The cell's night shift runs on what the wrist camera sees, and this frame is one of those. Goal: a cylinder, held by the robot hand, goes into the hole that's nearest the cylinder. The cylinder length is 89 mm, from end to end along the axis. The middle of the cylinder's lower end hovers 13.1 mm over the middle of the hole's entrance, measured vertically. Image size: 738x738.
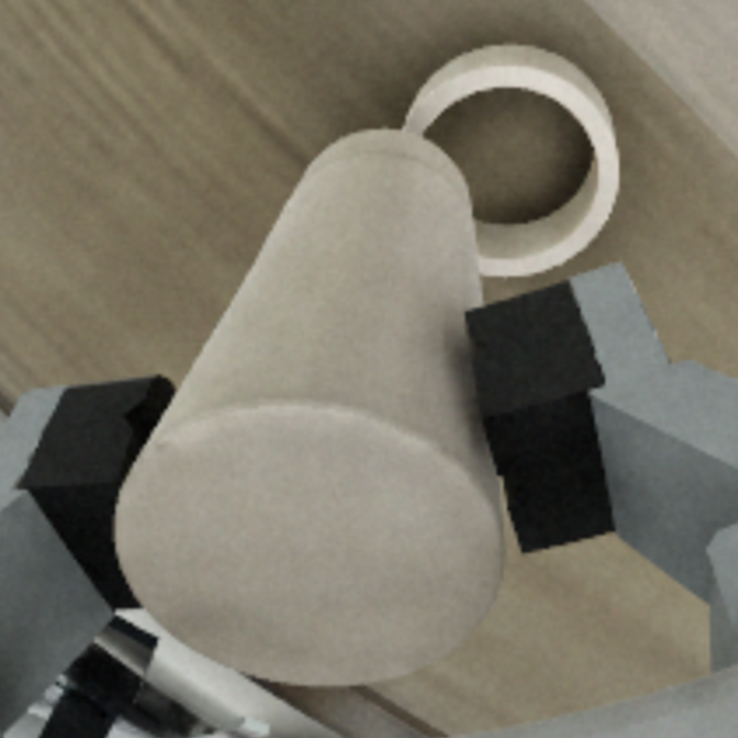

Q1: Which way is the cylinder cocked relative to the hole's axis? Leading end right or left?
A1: left

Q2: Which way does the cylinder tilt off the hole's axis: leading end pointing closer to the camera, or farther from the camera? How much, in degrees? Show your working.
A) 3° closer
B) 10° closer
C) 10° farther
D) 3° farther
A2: Leading end at (382, 214)
50 mm back along its center line: (356, 344)
If it were straight, that would be at (303, 394)
The difference has a component of 57.2 px closer to the camera
At about 6.73 px/mm, that's 57.2 / 6.73 = 8.5 mm
Its back end leans asin(8.5 / 50) = 10° that way, so its leading end points farther from the camera
=> C

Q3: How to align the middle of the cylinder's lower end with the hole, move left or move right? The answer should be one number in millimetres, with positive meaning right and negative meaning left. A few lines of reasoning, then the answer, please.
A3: Leading end at (382, 214), hole at (505, 176)
Gap along the axis ≈ 13.1 mm
Pushed straight in, it lands at (395, 183)
Its miss has a component of 105.2 px left
Scale that way ≈ 5.63 px/mm
Offset = 105.2 / 5.63 = 18.7 mm
=> 18.7

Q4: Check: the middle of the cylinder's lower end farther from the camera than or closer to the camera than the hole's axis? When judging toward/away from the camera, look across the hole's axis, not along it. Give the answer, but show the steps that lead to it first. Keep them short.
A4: Leading end at (382, 214), hole at (505, 176)
Gap along the axis ≈ 13.1 mm
Pushed straight in, it lands at (395, 183)
Its miss has a component of 32.5 px farther from the camera
Scale that way ≈ 5.15 px/mm
Offset = 32.5 / 5.15 = 6.3 mm
=> farther

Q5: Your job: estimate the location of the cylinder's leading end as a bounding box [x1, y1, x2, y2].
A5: [295, 128, 470, 295]
